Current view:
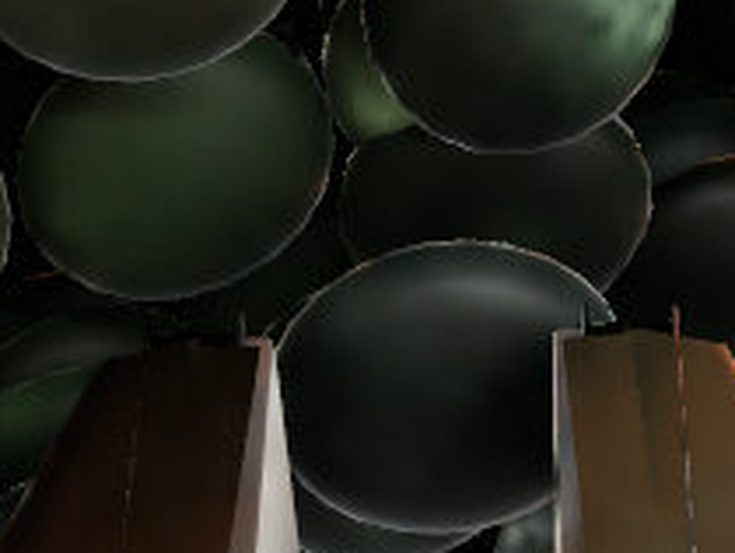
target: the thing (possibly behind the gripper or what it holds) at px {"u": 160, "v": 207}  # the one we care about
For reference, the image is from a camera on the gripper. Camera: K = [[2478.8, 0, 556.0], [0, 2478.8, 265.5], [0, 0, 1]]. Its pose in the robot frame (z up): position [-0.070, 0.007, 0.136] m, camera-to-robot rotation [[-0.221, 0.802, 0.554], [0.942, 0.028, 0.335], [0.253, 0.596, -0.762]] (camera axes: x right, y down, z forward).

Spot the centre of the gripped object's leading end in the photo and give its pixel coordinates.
[446, 370]
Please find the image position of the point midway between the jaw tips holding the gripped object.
[421, 397]
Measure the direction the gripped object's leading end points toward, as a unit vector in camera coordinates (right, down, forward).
[-0.15, -0.62, 0.77]
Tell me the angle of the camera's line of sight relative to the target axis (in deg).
36.3
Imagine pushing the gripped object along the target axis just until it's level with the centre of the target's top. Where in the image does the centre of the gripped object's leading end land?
[379, 178]
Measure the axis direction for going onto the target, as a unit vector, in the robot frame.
[0.00, 0.00, -1.00]
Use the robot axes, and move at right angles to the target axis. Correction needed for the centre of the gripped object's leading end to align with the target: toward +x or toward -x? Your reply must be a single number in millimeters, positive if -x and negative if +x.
-2.9
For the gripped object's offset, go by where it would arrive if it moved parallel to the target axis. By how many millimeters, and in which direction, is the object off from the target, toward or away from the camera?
2.5 mm away from the camera
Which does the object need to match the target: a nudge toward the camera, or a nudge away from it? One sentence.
It needs a nudge toward the camera.
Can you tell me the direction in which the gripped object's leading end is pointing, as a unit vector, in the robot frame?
[-0.04, 0.10, -0.99]
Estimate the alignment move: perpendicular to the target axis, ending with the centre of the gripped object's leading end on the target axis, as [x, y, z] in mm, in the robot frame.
[2.9, -13.8, 0.0]
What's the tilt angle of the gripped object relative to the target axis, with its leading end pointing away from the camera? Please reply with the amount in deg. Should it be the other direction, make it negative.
-0.1
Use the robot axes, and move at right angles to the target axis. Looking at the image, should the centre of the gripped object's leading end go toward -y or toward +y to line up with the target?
-y
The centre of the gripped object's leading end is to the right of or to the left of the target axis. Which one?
right
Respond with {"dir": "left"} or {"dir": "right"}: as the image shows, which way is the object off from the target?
{"dir": "right"}
